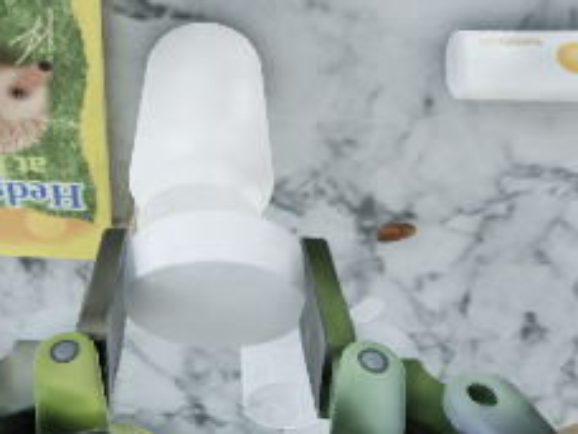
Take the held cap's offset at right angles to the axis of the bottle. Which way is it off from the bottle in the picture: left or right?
Right

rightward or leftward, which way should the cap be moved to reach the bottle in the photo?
leftward

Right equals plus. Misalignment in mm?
4.5 mm

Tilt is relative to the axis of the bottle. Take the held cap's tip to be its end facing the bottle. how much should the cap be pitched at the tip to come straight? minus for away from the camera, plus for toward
-10.2°

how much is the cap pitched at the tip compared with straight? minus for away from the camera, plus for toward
+10.2°

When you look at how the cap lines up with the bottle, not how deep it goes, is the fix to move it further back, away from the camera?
Yes

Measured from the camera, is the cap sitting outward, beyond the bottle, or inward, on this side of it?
Inward

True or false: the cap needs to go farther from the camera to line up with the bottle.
True
